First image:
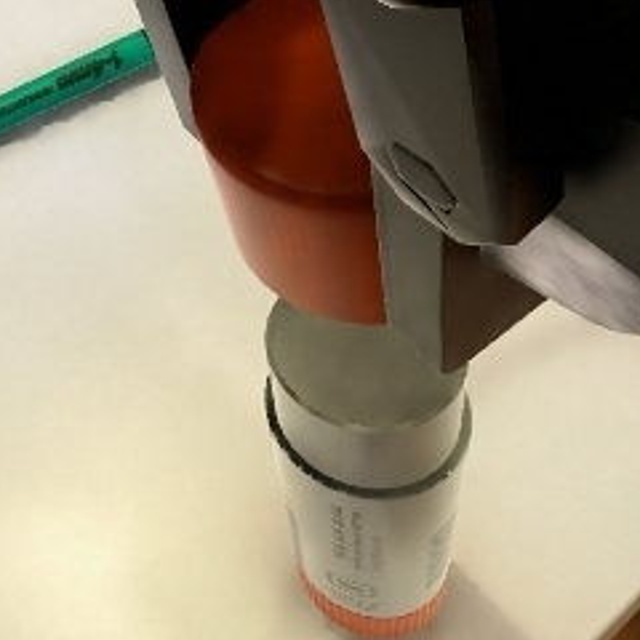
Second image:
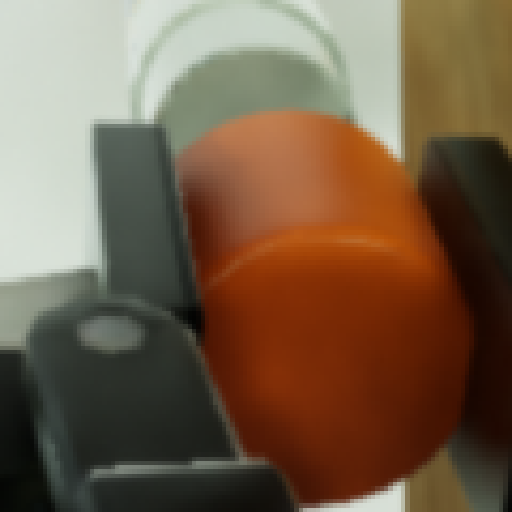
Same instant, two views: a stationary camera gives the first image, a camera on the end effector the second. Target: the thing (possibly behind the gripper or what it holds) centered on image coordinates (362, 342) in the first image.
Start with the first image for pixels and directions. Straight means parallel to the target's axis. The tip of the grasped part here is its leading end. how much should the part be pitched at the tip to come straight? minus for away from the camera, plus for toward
+6°

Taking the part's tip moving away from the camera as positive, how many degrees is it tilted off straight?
6°

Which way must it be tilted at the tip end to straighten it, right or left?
left

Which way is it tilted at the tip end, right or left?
right
